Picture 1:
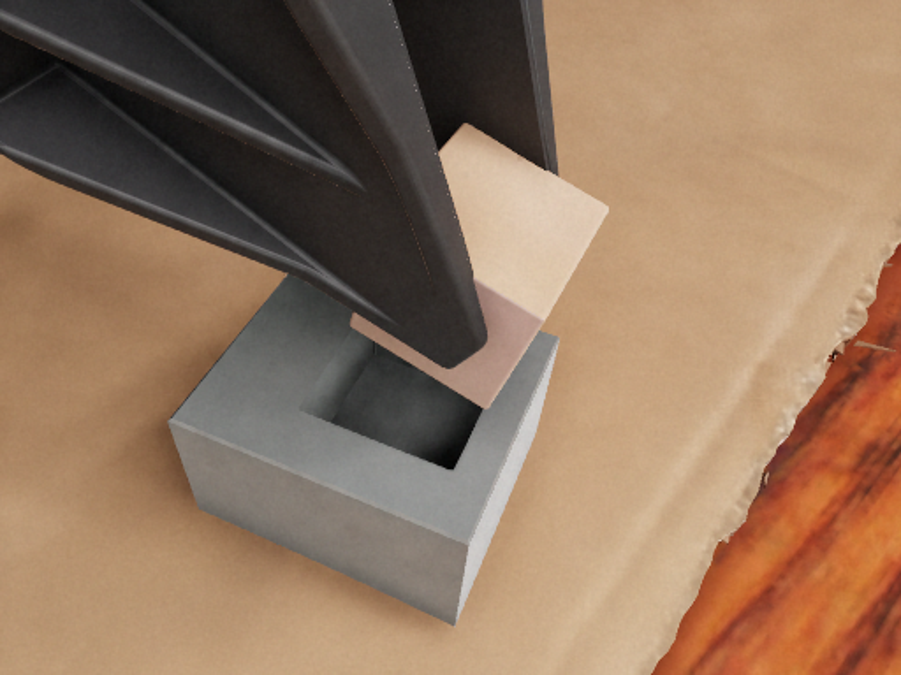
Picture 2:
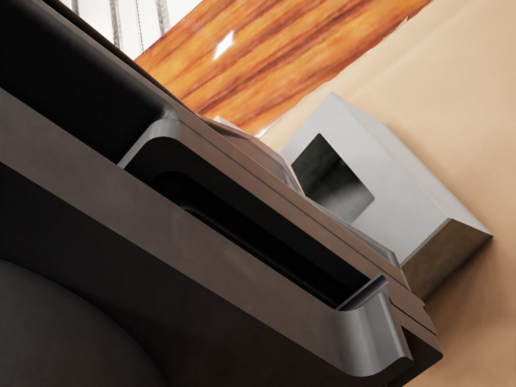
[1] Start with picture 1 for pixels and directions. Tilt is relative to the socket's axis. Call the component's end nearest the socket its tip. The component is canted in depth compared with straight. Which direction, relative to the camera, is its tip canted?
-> Away from the camera
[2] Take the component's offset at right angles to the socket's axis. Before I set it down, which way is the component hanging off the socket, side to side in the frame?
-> Right
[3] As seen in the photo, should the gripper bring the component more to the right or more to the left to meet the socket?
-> It should bring it more to the left.
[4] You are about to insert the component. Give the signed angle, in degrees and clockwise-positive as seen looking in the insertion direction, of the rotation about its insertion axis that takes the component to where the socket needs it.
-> -4°
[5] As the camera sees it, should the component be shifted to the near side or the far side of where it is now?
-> the near side
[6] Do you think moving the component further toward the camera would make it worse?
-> No
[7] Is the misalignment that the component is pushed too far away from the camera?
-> Yes
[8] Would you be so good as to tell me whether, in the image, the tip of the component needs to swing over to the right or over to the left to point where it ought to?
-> It needs to swing 12° over to the right.
